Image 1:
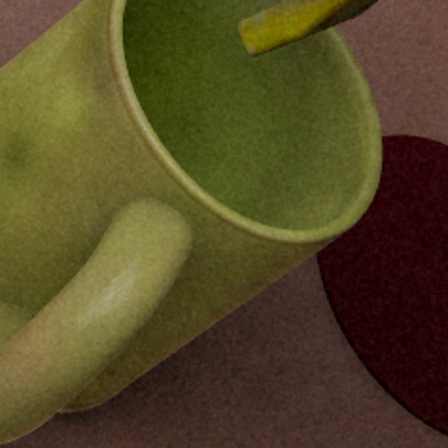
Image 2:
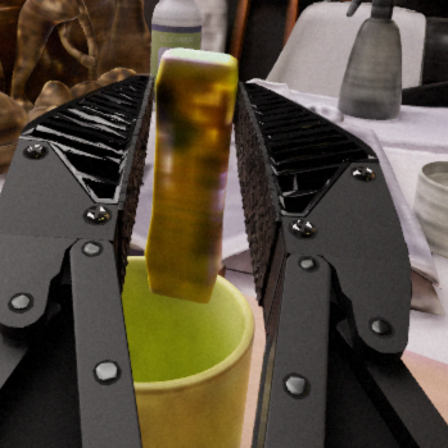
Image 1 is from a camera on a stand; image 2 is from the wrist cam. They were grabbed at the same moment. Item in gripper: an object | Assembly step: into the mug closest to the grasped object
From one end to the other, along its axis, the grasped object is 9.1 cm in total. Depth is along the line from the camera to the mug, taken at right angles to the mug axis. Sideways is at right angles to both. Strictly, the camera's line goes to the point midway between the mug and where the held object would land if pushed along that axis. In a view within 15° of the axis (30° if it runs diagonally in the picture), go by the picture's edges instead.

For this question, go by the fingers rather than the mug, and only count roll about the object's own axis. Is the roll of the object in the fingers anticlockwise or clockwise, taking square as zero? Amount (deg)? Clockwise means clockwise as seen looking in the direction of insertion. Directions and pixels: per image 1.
clockwise, 11.0°

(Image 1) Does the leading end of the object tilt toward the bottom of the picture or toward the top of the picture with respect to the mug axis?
up

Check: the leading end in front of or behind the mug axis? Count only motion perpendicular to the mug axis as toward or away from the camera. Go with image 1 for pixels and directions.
behind

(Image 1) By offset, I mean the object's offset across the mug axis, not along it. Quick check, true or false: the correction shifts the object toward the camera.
True
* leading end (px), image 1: [266, 31]
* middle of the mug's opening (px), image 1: [251, 86]
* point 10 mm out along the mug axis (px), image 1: [278, 66]
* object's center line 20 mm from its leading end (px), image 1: [331, 5]
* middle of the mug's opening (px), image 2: [142, 309]
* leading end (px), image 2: [180, 292]
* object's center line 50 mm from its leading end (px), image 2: [188, 178]
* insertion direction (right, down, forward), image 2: [-0.04, 0.95, 0.31]
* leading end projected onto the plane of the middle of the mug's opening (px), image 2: [180, 299]
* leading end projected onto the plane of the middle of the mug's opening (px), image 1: [259, 37]
